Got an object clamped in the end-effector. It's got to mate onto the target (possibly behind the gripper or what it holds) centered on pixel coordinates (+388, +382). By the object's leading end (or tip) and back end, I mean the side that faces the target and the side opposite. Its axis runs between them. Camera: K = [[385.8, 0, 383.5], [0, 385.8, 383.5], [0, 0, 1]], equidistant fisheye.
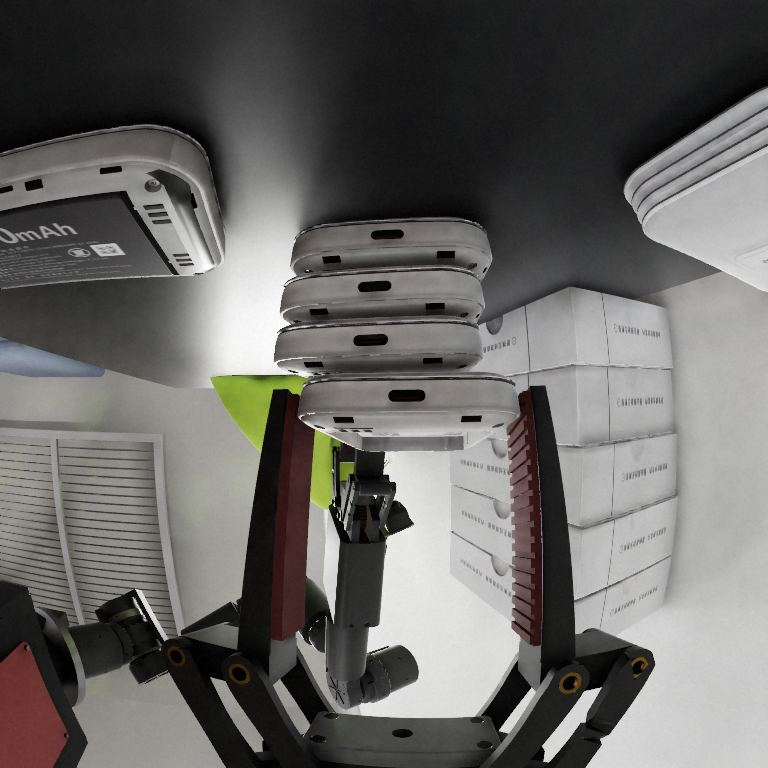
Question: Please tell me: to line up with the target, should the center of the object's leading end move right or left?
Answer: left
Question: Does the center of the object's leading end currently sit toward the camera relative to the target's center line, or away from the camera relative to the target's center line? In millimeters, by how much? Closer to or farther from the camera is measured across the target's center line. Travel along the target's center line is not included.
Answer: Can't tell exactly from this view: probably between 7.0 mm toward and 13.0 mm away. A closer look or another angle would help.
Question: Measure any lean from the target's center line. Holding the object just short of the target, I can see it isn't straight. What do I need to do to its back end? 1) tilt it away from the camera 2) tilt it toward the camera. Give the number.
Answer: 1
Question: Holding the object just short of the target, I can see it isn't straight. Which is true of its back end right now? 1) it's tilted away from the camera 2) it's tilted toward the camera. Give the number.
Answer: 2
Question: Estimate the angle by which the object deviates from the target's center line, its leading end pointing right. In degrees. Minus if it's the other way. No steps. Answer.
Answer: 1
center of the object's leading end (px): [411, 405]
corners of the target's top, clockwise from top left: [273, 370], [479, 364], [449, 388], [344, 391]
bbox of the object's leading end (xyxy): [294, 366, 520, 424]
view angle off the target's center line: 85°
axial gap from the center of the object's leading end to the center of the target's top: 9.7 mm
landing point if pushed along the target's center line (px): [410, 381]
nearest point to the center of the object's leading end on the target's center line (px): [389, 406]
